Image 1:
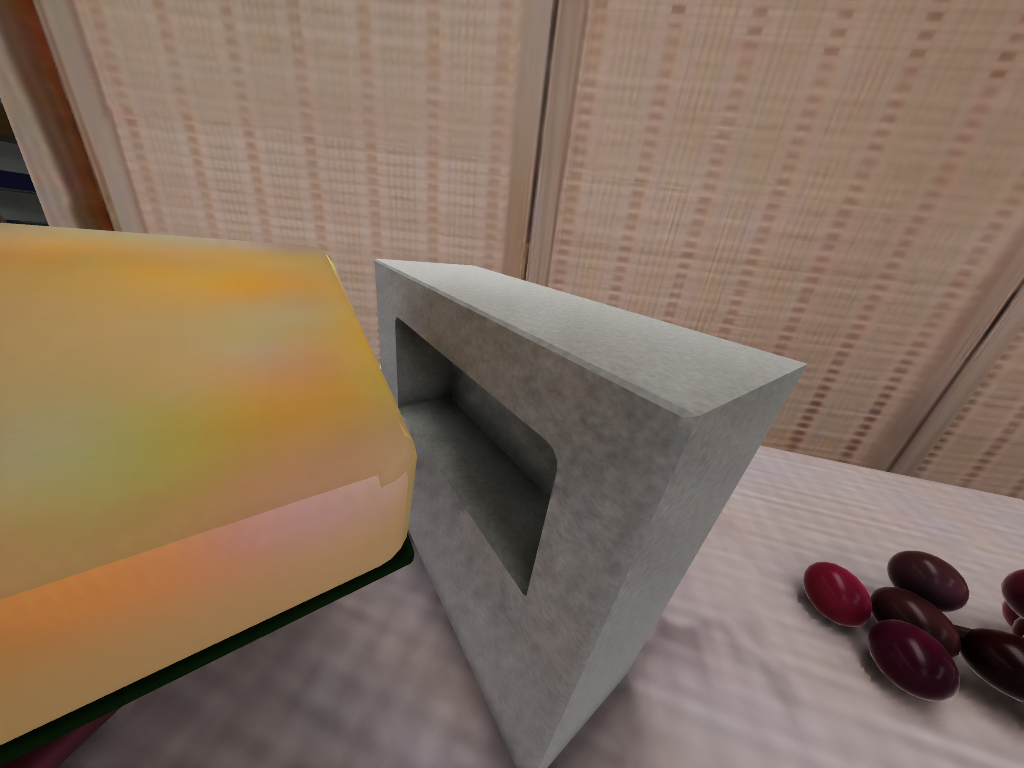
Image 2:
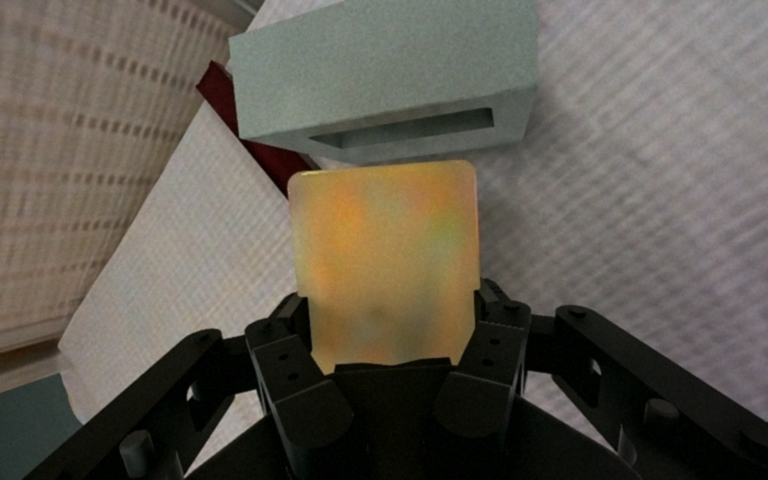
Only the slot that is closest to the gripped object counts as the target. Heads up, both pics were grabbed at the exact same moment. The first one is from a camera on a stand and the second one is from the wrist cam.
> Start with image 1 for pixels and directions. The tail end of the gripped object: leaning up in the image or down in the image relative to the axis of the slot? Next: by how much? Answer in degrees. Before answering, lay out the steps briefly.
Leading end at [364, 377]
30 mm back along its center line: [173, 404]
If it were straight, that would be at [172, 403]
The difference has a component of 0.8 px down in the image
At about 5.91 px/mm, that's 0.8 / 5.91 = 0.1 mm
Its tail end leans asin(0.1 / 30) = 0° that way
So: 0 degrees
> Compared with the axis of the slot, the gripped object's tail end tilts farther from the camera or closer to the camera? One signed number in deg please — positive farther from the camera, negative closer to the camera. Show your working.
If it were straight, the gripped object would be seen about 80° from end-on
It's seen about 81° from end-on
Its tail end leans 81 - 80 = 1° farther from the camera, so its leading end points closer to the camera
So: 1
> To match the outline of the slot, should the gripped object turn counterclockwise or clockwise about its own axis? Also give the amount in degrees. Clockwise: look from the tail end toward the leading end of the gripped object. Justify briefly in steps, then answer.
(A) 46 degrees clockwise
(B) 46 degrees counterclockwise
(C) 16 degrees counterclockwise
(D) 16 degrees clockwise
Across its leading end, its midline runs from [362, 317] to [366, 422]
Matched to the slot, that would run from [357, 309] to [370, 433]
So it's rolled about 16° clockwise
So: C
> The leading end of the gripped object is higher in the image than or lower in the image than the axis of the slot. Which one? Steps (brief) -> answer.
Leading end at [364, 377], slot at [443, 420]
Gap along the axis ≈ 16.7 mm
Pushed straight in, it lands at [435, 367]
Its miss has a component of 53.8 px up in the image
Scale that way ≈ 3.88 px/mm
Offset = 53.8 / 3.88 = 13.9 mm
So: higher
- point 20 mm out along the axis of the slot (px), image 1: [359, 441]
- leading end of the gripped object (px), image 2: [381, 169]
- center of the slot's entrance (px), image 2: [401, 132]
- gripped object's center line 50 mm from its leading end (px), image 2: [389, 284]
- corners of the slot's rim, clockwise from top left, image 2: [304, 137], [491, 106], [494, 126], [342, 149]
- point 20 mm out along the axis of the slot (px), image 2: [404, 177]
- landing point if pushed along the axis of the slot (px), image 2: [378, 128]
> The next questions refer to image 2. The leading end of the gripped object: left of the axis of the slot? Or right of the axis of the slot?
left
